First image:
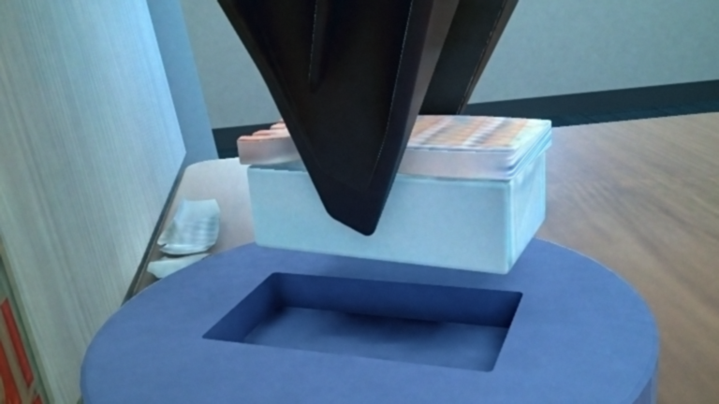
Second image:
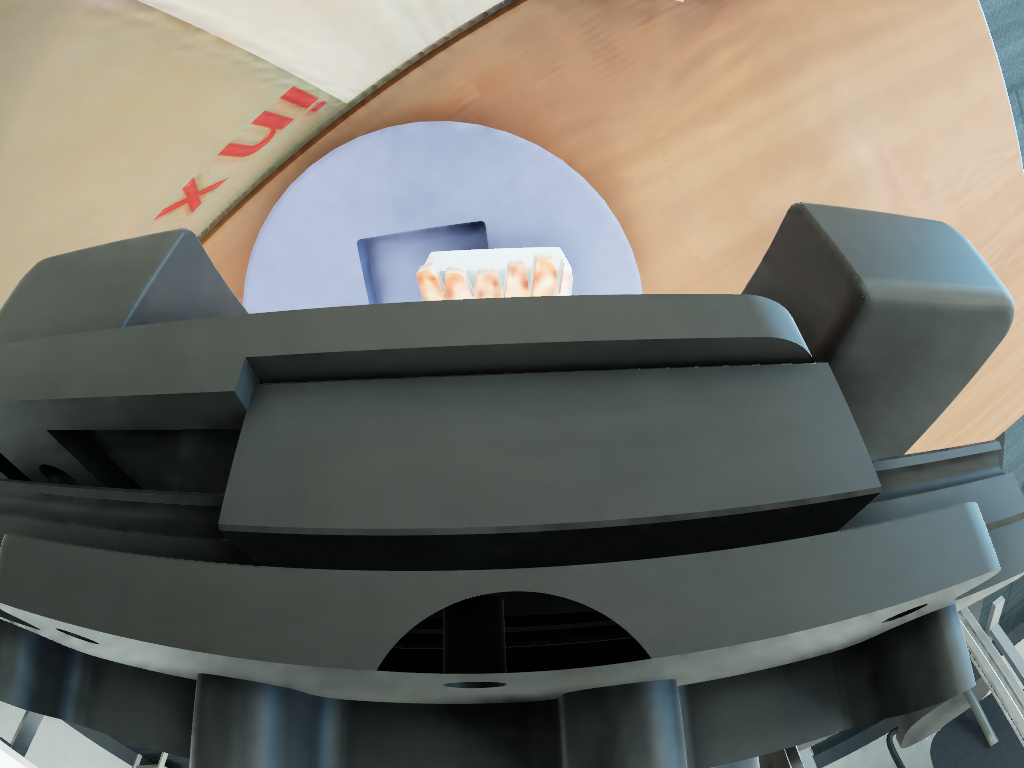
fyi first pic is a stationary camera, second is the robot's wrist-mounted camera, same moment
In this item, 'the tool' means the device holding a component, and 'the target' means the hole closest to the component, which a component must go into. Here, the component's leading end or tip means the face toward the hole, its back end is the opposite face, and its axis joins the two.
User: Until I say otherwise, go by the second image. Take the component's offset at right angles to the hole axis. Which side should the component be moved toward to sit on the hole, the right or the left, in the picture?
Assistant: left
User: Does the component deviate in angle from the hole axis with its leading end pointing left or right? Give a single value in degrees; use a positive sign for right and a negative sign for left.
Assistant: 0
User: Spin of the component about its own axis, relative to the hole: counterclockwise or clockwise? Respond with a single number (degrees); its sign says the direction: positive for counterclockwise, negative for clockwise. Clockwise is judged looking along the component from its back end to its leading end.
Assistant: -5
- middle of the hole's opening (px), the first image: (365,314)
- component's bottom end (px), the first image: (400,234)
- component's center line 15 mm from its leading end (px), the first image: (397,179)
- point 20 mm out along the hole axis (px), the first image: (359,239)
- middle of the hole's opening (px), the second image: (437,336)
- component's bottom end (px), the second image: (499,357)
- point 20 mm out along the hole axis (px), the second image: (431,362)
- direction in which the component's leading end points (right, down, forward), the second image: [-0.04, -0.46, 0.89]
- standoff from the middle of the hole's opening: 14.1 mm
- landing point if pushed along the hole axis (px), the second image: (498,339)
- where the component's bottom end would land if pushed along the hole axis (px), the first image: (404,283)
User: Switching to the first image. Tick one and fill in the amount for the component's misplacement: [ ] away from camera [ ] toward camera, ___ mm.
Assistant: Away from camera, 16.8 mm
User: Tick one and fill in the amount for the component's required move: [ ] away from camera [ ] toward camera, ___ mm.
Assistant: Toward camera, 16.8 mm
